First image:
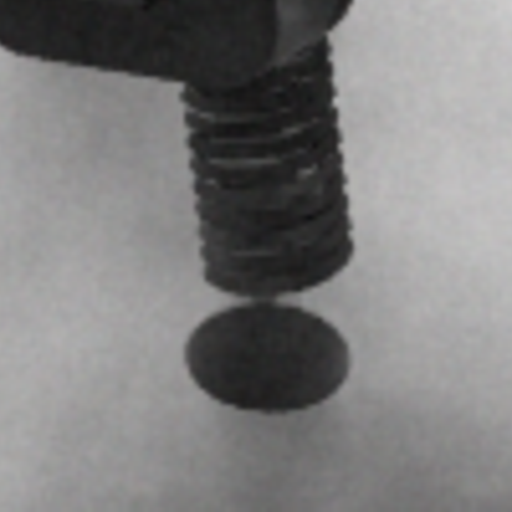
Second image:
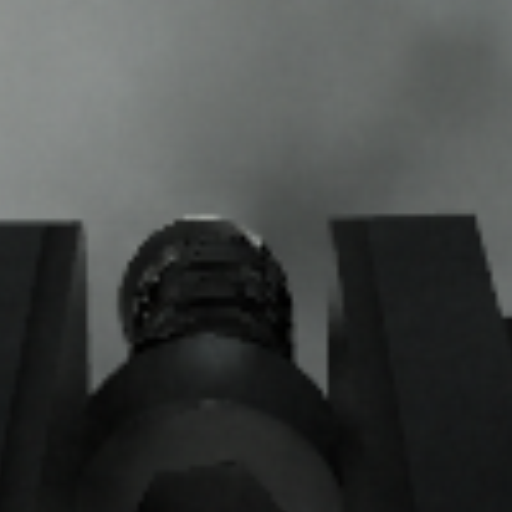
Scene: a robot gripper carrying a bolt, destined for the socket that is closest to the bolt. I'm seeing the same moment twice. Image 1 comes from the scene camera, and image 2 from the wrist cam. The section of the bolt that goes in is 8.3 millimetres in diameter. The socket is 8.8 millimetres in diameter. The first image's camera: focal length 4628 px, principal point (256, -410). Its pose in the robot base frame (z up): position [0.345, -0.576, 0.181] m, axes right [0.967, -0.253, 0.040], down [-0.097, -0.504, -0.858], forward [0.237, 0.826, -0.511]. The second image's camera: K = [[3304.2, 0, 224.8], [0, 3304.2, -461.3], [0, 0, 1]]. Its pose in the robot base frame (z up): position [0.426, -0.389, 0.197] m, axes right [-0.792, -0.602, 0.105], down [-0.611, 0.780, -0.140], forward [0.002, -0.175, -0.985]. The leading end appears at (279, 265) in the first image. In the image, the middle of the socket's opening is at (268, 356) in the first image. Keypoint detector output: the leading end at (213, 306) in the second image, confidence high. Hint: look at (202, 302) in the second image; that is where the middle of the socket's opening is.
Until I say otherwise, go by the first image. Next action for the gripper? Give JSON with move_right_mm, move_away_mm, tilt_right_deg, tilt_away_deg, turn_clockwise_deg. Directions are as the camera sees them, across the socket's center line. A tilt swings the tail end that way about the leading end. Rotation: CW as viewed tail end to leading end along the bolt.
{"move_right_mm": -0.3, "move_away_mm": 0.2, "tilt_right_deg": 9, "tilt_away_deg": -14, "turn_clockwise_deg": 0}
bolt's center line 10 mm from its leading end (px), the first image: (259, 94)
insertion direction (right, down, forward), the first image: [-0.04, 0.86, 0.51]
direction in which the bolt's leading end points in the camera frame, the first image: [0.11, 0.96, 0.27]
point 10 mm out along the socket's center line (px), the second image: (221, 319)
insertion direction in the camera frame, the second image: [-0.11, 0.14, 0.98]
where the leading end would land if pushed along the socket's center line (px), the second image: (201, 295)
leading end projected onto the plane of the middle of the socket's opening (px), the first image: (274, 358)
